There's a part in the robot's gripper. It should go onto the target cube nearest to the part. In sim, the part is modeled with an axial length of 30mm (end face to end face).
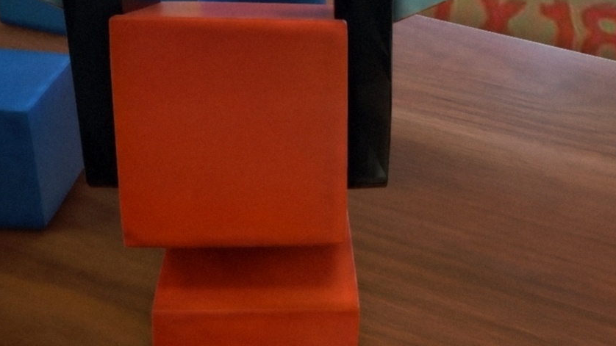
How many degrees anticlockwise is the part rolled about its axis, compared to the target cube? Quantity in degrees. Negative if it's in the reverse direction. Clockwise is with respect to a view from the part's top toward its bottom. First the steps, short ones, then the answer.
Across its bottom, its midline runs from (148, 213) to (346, 211)
Matched to the target cube, that would run from (147, 215) to (345, 209)
So it's rolled about 4° clockwise
Answer: -4

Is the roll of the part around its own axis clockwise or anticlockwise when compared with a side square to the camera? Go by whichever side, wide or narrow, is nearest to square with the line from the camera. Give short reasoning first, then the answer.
Across its bottom, its midline runs from (148, 213) to (346, 211)
Square to the camera, that would run from (146, 217) to (345, 207)
So it's rolled about 7° clockwise
Answer: Clockwise

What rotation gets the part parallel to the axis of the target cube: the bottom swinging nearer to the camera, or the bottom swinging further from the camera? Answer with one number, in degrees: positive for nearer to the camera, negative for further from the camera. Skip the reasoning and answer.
-16

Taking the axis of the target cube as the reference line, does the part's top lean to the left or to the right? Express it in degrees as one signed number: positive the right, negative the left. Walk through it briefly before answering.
Bottom at (249, 212)
30 mm back along its center line: (243, 11)
If it were straight, that would be at (250, 24)
The difference has a component of 7.7 px to the left
At about 7.56 px/mm, that's 7.7 / 7.56 = 1.0 mm
Its top leans asin(1.0 / 30) = 2° that way, so its bottom points to the right
Answer: -2
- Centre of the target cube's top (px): (261, 245)
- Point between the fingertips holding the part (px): (248, 166)
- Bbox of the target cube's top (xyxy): [149, 192, 361, 313]
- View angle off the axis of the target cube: 53°
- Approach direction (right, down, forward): [-0.12, 0.87, 0.48]
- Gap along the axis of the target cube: 6.9 mm
